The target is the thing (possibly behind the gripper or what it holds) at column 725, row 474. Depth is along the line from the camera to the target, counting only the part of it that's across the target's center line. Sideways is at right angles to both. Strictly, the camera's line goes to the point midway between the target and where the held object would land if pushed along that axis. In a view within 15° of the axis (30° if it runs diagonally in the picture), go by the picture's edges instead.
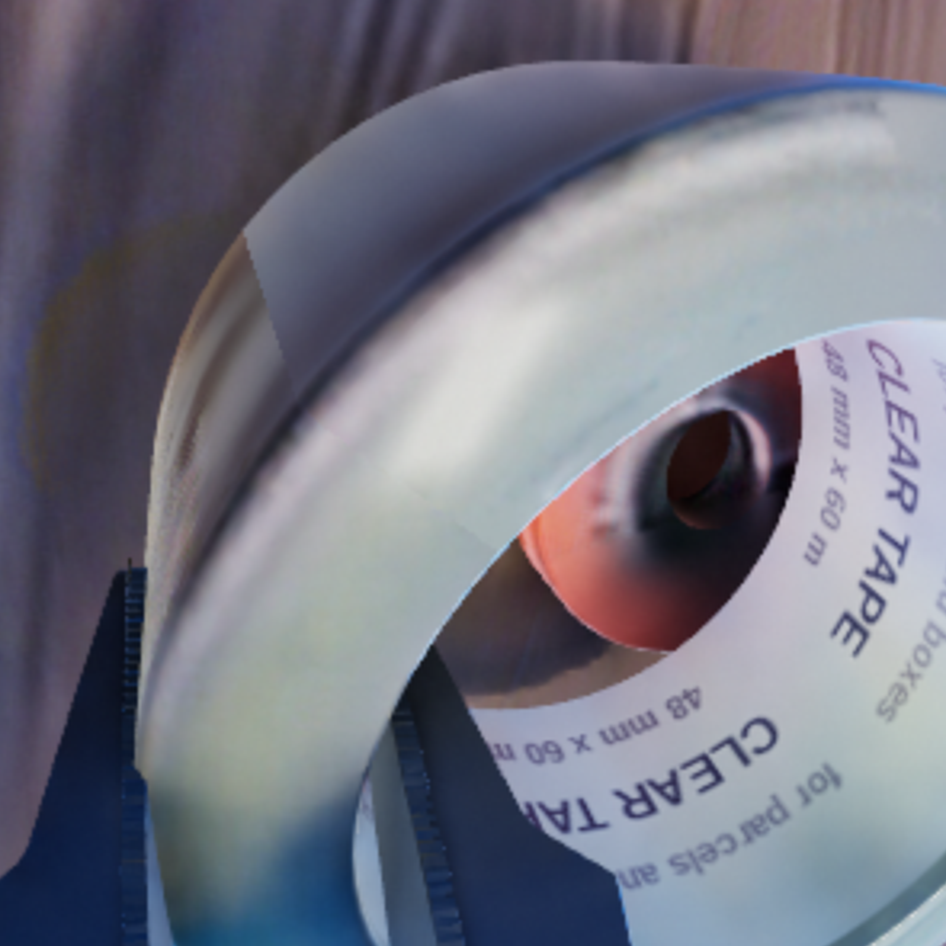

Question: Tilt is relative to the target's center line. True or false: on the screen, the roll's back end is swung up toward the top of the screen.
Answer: False

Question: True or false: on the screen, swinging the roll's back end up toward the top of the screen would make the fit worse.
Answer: False

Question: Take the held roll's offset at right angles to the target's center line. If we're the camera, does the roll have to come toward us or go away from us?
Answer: away from us

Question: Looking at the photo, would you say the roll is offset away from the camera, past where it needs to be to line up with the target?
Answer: No
